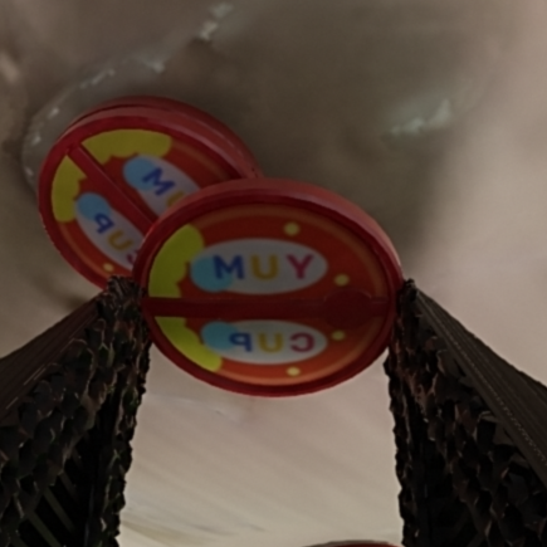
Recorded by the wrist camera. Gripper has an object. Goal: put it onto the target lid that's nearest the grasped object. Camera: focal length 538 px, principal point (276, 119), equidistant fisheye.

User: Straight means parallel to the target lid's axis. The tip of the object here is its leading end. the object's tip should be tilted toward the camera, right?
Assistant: yes

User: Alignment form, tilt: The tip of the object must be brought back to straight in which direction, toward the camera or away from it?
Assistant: The tip must be brought back 5° toward the camera.

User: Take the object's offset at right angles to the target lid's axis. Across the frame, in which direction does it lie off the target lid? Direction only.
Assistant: right
